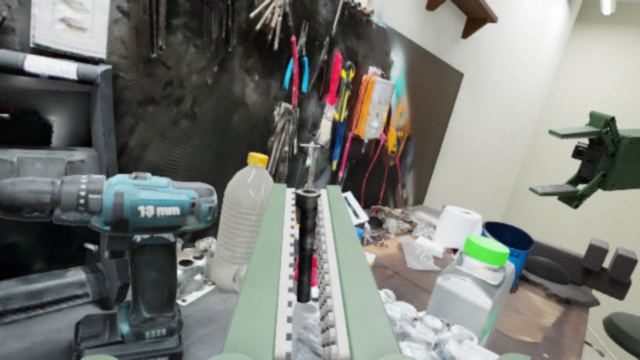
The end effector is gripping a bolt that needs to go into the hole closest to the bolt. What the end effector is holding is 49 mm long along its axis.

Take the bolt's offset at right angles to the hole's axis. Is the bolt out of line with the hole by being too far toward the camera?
No
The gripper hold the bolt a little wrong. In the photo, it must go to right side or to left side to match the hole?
Right side
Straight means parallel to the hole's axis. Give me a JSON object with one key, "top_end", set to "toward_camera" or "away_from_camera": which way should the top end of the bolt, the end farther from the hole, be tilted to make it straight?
{"top_end": "away_from_camera"}
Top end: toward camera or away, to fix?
away
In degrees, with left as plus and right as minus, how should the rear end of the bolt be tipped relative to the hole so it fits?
-8°
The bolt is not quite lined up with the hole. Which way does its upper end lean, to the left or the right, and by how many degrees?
To the left, 8°
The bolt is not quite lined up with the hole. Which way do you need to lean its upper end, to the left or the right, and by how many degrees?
To the right, 8°
